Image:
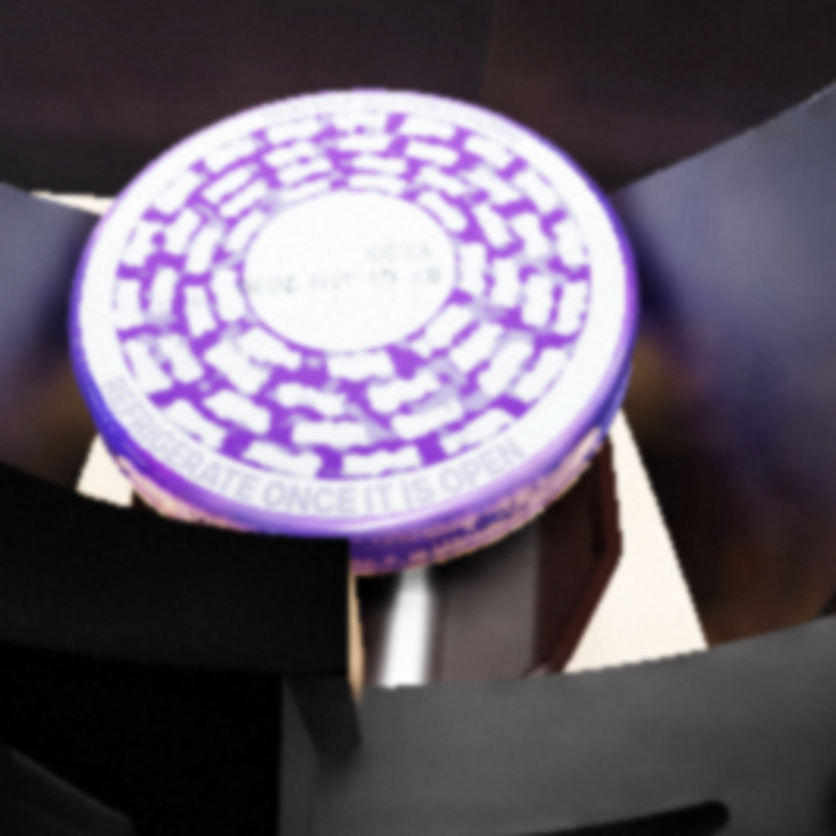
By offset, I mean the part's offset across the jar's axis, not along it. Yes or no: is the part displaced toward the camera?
No

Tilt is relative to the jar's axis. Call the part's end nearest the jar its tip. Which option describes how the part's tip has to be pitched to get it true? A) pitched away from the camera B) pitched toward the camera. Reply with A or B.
A

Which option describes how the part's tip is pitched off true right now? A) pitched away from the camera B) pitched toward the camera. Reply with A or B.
B

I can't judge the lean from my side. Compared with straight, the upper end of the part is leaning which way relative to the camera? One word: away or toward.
away
